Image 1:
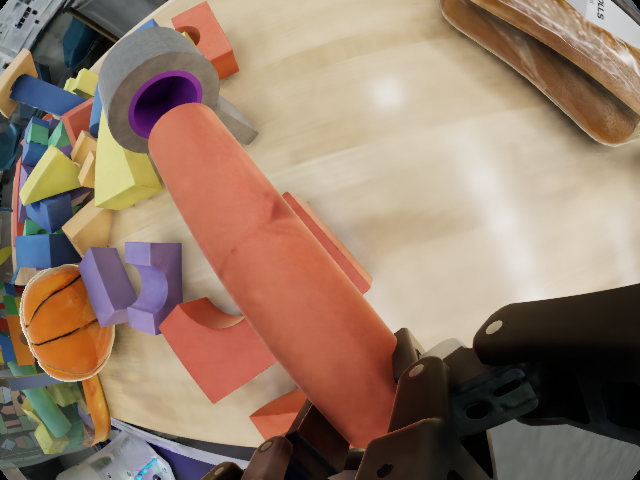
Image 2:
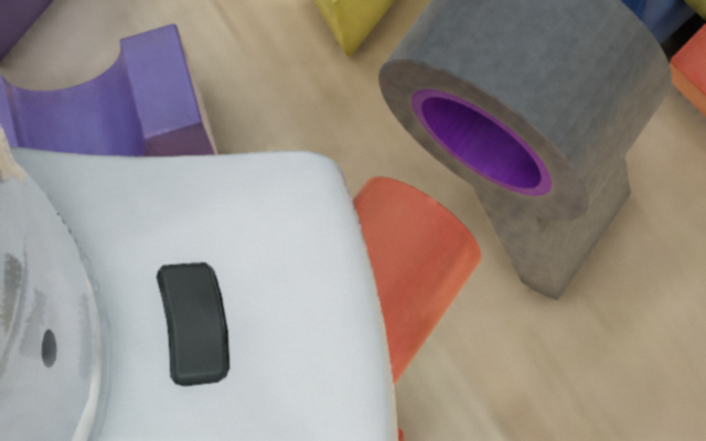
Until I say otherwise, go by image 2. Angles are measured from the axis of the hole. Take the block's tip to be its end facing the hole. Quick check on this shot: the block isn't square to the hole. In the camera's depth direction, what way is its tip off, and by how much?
Away from the camera, 3°
